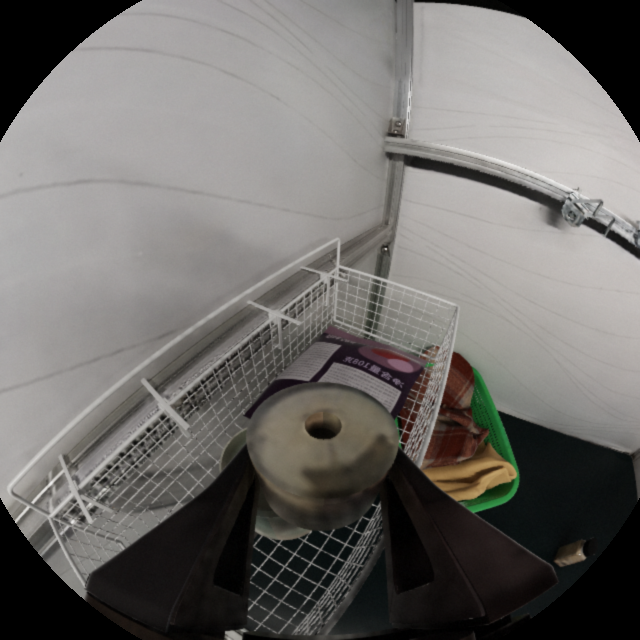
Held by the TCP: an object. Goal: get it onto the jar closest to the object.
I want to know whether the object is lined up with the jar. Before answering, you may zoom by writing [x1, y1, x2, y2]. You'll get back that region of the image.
[120, 260, 500, 640]
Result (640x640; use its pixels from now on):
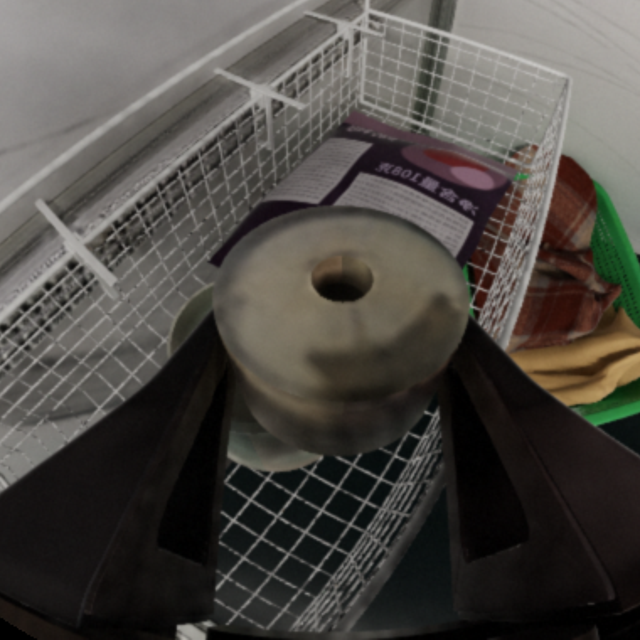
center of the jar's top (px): [246, 343]
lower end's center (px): [337, 366]
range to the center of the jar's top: 12.4 cm
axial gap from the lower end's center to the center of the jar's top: 0.59 cm
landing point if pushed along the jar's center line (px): [337, 372]
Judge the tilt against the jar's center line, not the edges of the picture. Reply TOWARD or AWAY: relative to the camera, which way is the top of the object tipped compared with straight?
AWAY
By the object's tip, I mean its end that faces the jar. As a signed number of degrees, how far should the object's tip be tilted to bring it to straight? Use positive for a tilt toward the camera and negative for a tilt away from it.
-11°
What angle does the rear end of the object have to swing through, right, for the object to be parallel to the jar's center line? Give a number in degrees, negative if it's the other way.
-3
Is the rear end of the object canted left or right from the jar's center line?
right
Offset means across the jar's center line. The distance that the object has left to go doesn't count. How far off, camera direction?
13.2 mm too close to the camera.
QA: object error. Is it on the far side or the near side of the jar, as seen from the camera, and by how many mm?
Near side, 13.2 mm
